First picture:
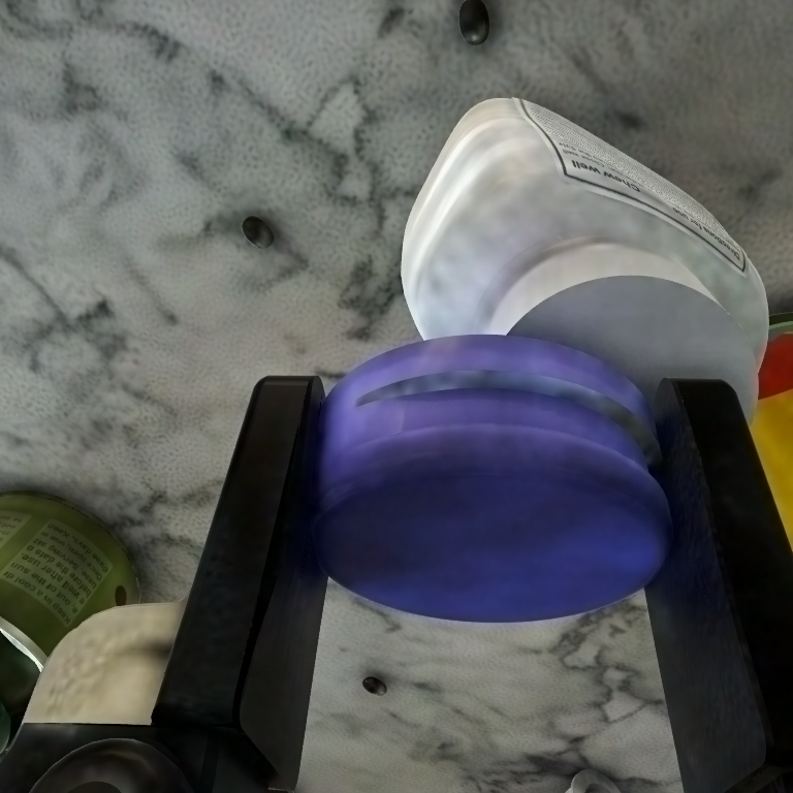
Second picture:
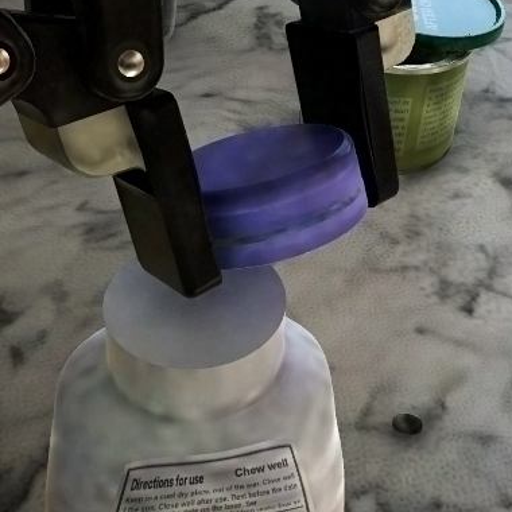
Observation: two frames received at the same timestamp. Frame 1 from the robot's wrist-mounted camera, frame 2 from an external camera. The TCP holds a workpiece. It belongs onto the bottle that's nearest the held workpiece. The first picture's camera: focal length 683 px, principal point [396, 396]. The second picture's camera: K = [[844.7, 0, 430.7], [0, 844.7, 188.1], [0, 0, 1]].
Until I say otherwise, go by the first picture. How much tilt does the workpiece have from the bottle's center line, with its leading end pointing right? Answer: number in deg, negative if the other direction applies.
3

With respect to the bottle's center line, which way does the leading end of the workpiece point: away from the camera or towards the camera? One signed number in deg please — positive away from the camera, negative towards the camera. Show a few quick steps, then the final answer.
If it were straight, the workpiece would be seen about 31° from end-on
It's seen about 57° from end-on
Its tail end leans 57 - 31 = 26° away from the camera, so its leading end points towards the camera
Answer: -26

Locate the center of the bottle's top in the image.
[616, 405]

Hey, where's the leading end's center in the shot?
[482, 444]

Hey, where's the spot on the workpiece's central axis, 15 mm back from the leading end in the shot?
[483, 563]

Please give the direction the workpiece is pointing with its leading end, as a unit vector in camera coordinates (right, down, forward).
[0.07, -0.80, 0.60]

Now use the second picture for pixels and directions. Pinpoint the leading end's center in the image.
[272, 224]

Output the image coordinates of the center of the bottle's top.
[196, 298]

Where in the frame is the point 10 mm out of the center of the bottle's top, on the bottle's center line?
[196, 263]

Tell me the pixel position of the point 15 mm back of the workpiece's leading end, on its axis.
[253, 155]

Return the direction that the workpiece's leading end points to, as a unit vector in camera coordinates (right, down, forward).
[0.17, 0.91, 0.37]

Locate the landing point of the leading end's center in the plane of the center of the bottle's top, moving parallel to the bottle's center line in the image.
[269, 264]

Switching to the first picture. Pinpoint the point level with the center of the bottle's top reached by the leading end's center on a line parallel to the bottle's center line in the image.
[483, 400]
